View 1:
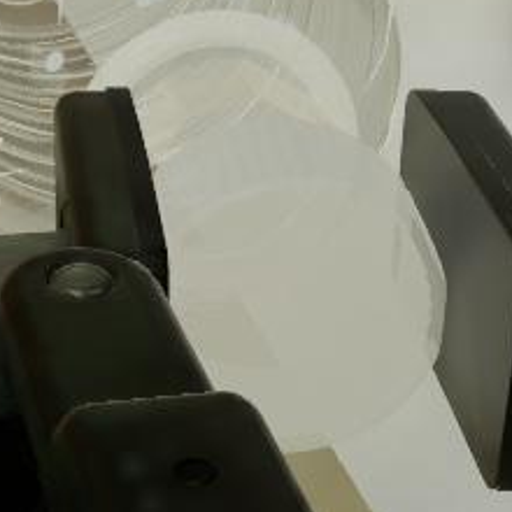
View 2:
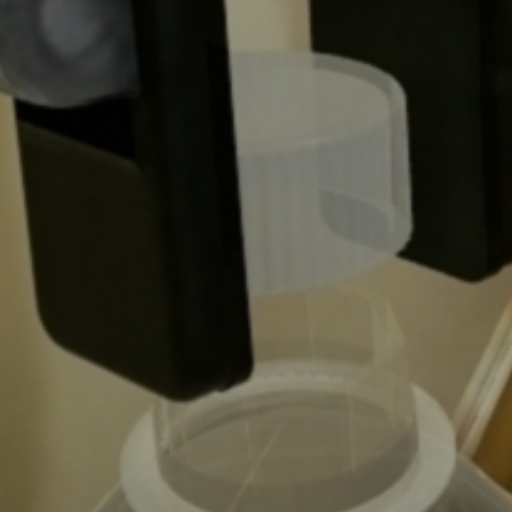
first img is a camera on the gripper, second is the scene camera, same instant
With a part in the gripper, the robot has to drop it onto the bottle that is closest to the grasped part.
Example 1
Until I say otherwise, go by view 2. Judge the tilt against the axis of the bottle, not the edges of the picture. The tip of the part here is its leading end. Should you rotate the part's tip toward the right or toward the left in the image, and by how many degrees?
Toward the right, 1.7°

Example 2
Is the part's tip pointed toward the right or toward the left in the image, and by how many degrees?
Toward the left, 1.7°

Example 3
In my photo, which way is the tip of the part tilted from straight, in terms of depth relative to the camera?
Toward the camera

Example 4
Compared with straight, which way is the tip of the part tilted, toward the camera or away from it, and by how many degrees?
Toward the camera, 6.8°

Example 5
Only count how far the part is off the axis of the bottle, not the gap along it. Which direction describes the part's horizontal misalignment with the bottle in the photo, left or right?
Left

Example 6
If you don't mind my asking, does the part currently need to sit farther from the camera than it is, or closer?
closer

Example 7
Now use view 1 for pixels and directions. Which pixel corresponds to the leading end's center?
(268, 254)

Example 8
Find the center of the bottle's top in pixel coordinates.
(241, 196)

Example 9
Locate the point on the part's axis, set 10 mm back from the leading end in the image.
(285, 304)

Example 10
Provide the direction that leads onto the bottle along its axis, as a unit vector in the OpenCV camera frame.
[-0.10, -0.32, 0.94]

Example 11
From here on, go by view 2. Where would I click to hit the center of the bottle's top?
(277, 335)

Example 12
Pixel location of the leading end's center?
(250, 234)

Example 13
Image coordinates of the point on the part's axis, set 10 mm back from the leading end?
(244, 130)

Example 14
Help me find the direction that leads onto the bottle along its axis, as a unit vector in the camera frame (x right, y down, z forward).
[0.06, 0.88, 0.47]

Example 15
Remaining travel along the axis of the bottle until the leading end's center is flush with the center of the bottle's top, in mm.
10.1 mm

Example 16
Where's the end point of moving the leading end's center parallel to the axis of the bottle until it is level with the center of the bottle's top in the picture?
(259, 329)

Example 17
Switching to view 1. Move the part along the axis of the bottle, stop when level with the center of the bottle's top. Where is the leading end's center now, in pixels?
(244, 215)

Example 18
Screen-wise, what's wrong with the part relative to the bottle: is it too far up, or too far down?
It's too far down on the screen.

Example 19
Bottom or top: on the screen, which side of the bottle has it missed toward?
bottom

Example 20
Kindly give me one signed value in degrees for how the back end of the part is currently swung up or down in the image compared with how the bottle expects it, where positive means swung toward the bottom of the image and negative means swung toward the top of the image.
+4.2°

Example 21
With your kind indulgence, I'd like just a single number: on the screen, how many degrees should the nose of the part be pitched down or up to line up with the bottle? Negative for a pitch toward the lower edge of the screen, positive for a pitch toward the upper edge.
-4.2°
